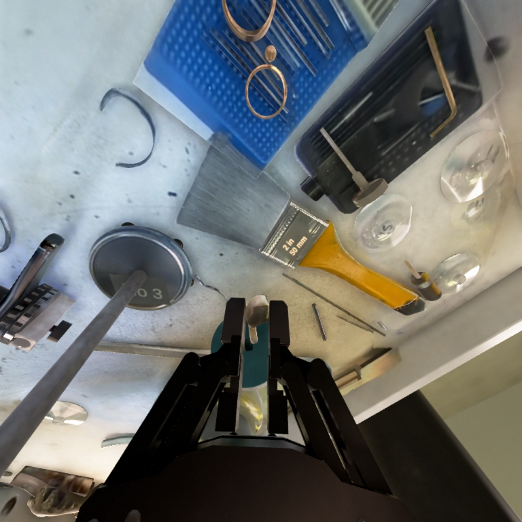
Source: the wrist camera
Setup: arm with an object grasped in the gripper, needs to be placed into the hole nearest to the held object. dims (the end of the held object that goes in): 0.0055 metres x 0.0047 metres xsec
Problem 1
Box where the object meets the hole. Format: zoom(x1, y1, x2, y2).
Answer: zoom(200, 290, 300, 390)
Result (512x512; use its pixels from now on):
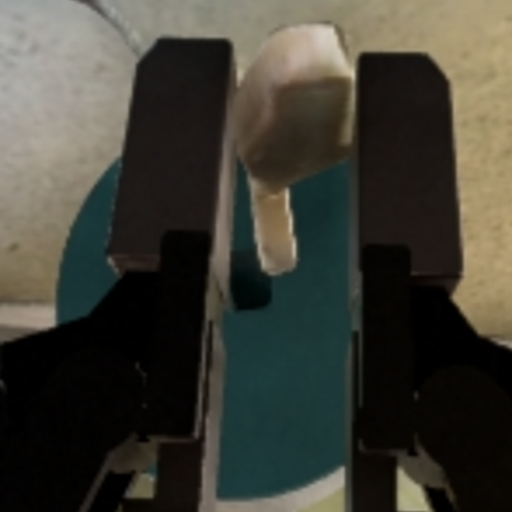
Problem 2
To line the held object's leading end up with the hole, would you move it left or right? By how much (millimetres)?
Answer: Left, 4.5 mm
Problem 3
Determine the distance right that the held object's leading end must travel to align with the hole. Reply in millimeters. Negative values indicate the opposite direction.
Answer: -4.5
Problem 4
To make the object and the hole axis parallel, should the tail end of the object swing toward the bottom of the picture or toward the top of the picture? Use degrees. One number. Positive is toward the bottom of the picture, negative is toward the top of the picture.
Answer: -0.8
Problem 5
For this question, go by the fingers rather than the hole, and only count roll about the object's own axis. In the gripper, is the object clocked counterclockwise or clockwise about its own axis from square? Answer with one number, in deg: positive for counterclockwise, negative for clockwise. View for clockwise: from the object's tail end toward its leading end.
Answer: 14.9
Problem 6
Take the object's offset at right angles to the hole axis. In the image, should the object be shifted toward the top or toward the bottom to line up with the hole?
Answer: Toward the bottom
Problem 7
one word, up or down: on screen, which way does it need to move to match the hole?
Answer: down
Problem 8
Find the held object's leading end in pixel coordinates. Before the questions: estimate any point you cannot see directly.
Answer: [277, 253]
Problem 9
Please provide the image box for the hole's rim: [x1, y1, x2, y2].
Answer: [216, 246, 273, 313]
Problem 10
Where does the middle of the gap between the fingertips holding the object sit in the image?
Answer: [296, 51]
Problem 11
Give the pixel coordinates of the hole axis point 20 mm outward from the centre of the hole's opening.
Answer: [235, 240]
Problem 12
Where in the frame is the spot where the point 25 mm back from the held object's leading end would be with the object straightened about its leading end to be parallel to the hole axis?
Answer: [270, 197]
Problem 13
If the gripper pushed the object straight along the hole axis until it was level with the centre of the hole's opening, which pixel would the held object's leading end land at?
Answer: [277, 260]
